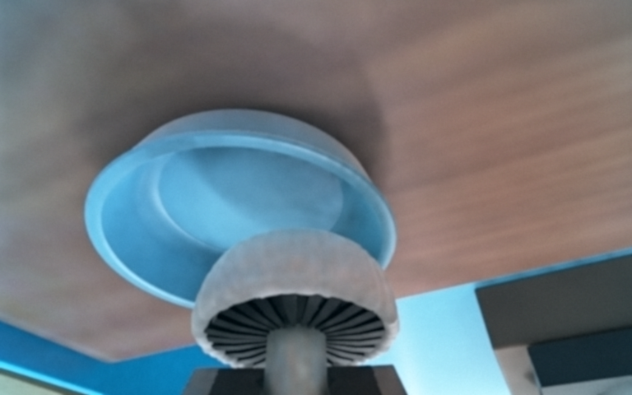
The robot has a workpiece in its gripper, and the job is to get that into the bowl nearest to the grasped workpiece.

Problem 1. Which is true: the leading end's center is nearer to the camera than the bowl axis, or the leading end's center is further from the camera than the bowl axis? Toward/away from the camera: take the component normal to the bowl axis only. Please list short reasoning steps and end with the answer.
Leading end at [297, 267], bowl at [246, 251]
Gap along the axis ≈ 1.2 mm
Pushed straight in, it lands at [297, 263]
Its miss has a component of 8.5 px further from the camera
Scale that way ≈ 2.21 px/mm
Offset = 8.5 / 2.21 = 3.8 mm
Final answer: Further

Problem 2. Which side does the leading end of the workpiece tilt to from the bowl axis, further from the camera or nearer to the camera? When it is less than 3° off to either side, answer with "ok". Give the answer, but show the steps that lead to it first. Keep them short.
If it were straight, the workpiece would be seen about 58° from end-on
It's seen about 57° from end-on
Its tail end leans 58 - 57 = 1° nearer to the camera, so its leading end points further from the camera
Final answer: ok

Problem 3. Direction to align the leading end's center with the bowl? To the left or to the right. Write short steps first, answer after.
Leading end at [297, 267], bowl at [246, 251]
Gap along the axis ≈ 1.2 mm
Pushed straight in, it lands at [297, 263]
Its miss has a component of 51.7 px to the right
Scale that way ≈ 4.02 px/mm
Offset = 51.7 / 4.02 = 12.9 mm
Final answer: Left

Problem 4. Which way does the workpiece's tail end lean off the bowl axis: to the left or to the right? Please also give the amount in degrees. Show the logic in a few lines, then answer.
Leading end at [297, 267]
20 mm back along its center line: [296, 345]
If it were straight, that would be at [295, 346]
The difference has a component of 0.6 px to the right
At about 4.57 px/mm, that's 0.6 / 4.57 = 0.1 mm
Its tail end leans asin(0.1 / 20) = 0° that way
Final answer: 0°

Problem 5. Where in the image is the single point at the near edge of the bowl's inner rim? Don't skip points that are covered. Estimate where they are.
[245, 148]

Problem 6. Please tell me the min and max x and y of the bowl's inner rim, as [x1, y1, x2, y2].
[100, 147, 383, 313]

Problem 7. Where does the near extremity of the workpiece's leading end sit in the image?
[305, 222]

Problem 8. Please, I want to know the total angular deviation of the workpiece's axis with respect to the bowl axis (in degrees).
1°

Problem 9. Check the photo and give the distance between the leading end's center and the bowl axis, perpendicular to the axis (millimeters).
13.4 mm
